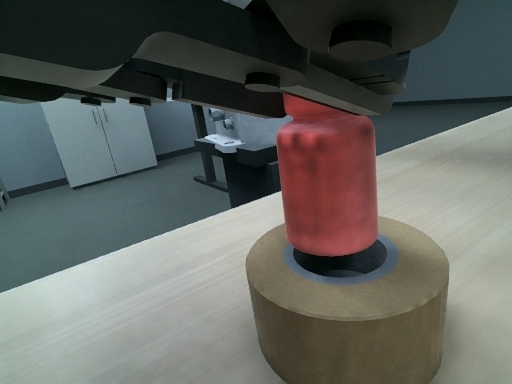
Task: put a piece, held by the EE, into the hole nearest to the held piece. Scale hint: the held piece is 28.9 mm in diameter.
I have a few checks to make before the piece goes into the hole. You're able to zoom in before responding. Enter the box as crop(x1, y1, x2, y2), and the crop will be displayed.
crop(200, 40, 500, 340)
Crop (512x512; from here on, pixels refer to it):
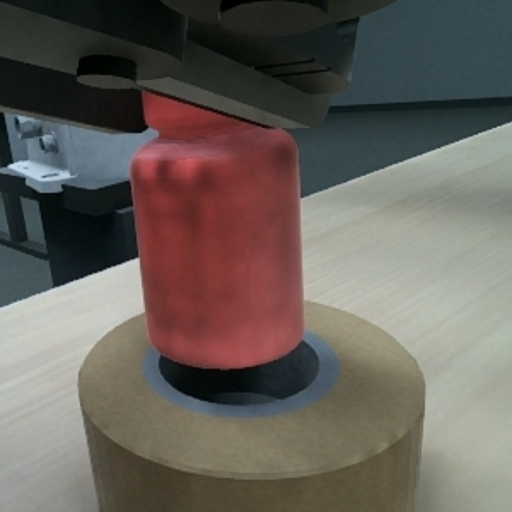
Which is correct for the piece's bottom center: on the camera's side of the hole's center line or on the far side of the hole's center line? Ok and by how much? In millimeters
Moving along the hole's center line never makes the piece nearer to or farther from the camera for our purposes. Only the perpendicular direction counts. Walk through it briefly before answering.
Bottom at x=223, y=331, hole at x=235, y=359
Gap along the axis ≈ 7.9 mm
Pushed straight in, it lands at x=225, y=367
Its miss has a component of 7.8 px towards the camera
Scale that way ≈ 2.67 px/mm
Offset = 7.8 / 2.67 = 2.9 mm
Answer: 2.9 mm to the camera's side
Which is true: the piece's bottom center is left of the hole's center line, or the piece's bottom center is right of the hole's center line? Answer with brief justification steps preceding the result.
Bottom at x=223, y=331, hole at x=235, y=359
Gap along the axis ≈ 7.9 mm
Pushed straight in, it lands at x=225, y=367
Its miss has a component of 10.6 px left
Scale that way ≈ 5.21 px/mm
Offset = 10.6 / 5.21 = 2.0 mm
Answer: Left
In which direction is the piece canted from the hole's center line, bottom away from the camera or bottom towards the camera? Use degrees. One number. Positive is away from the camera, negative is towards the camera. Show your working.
If it were straight, the piece would be seen about 62° from end-on
It's seen about 63° from end-on
Its top leans 63 - 62 = 1° away from the camera, so its bottom points towards the camera
Answer: -1
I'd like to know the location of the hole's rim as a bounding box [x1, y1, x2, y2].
[159, 323, 319, 405]
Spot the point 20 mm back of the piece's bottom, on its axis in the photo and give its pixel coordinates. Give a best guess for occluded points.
x=215, y=230
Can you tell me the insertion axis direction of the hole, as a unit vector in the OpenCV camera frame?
[0.14, 0.94, 0.32]
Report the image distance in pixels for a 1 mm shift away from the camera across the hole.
2.6
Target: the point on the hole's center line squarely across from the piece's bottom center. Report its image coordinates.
x=233, y=323
